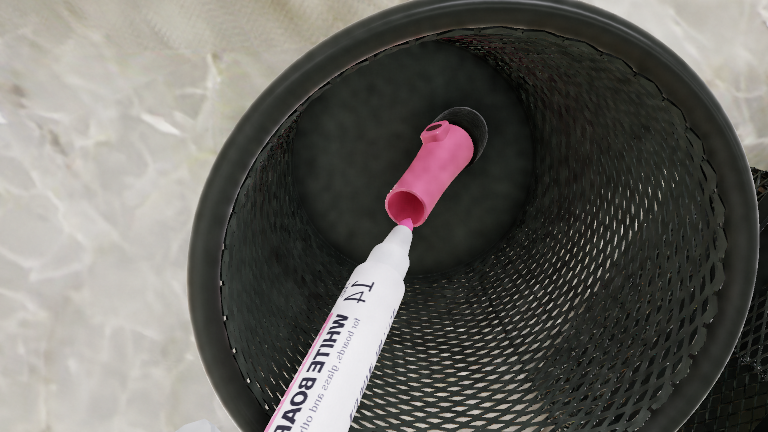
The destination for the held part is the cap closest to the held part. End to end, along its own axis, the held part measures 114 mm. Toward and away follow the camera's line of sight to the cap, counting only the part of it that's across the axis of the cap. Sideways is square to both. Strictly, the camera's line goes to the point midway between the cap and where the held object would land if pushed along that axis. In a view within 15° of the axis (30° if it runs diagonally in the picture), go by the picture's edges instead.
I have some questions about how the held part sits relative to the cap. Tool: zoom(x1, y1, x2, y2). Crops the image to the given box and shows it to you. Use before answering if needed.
zoom(340, 160, 480, 300)
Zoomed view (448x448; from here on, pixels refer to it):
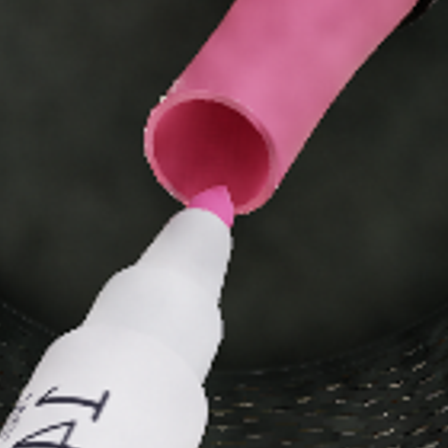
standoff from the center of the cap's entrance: 2.9 mm
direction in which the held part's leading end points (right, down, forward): [0.29, -0.52, 0.81]
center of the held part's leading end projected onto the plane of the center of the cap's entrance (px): (235, 169)
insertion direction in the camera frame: [0.38, -0.50, 0.78]
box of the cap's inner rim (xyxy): [152, 98, 270, 207]
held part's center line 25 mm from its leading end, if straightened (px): (81, 396)
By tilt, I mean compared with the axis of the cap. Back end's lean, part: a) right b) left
a
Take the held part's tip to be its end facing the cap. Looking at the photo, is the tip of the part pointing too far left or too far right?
It's pointing too far left.
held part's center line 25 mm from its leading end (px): (118, 404)
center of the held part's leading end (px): (222, 189)
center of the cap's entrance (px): (210, 154)
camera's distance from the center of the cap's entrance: 12.8 cm
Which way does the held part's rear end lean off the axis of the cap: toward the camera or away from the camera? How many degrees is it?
toward, 2.8°
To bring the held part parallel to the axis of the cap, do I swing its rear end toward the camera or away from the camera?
away
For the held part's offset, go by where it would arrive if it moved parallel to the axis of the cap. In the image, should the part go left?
Yes
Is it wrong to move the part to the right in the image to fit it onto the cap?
Yes
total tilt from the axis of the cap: 5.6°
